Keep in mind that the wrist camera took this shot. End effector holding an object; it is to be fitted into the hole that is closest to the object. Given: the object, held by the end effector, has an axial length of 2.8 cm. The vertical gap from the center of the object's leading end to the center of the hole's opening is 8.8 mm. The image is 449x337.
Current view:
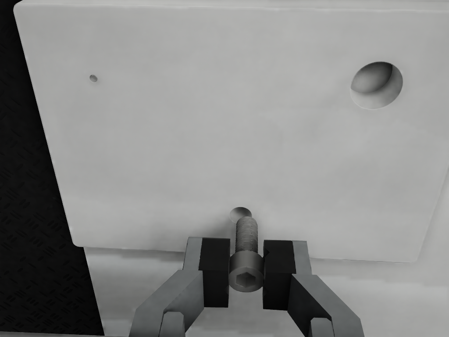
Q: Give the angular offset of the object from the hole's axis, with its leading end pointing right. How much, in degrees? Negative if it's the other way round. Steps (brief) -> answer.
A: Leading end at (247, 224)
20 mm back along its center line: (246, 262)
If it were straight, that would be at (245, 261)
The difference has a component of 1.0 px right
At about 2.82 px/mm, that's 1.0 / 2.82 = 0.4 mm
Its back end leans asin(0.4 / 20) = 1° that way, so its leading end points left
So: -1

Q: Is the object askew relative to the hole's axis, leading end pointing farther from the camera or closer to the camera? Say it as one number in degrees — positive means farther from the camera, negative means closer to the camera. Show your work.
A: Leading end at (247, 224)
20 mm back along its center line: (246, 262)
If it were straight, that would be at (245, 261)
The difference has a component of 0.9 px farther from the camera
At about 2.02 px/mm, that's 0.9 / 2.02 = 0.4 mm
Its back end leans asin(0.4 / 20) = 1° that way, so its leading end points closer to the camera
So: -1

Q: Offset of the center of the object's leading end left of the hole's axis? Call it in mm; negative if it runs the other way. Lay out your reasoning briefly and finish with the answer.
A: Leading end at (247, 224), hole at (240, 215)
Gap along the axis ≈ 8.8 mm
Pushed straight in, it lands at (247, 210)
Its miss has a component of 6.6 px right
Scale that way ≈ 2.44 px/mm
Offset = 6.6 / 2.44 = 2.7 mm
So: -2.7

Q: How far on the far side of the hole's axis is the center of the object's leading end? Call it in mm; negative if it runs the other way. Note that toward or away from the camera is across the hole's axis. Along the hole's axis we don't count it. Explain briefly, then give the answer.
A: Leading end at (247, 224), hole at (240, 215)
Gap along the axis ≈ 8.8 mm
Pushed straight in, it lands at (247, 210)
Its miss has a component of 6.0 px closer to the camera
Scale that way ≈ 1.89 px/mm
Offset = 6.0 / 1.89 = 3.2 mm
So: -3.2
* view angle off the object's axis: 42 deg
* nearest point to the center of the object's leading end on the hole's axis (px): (239, 230)
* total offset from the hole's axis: 4.2 mm
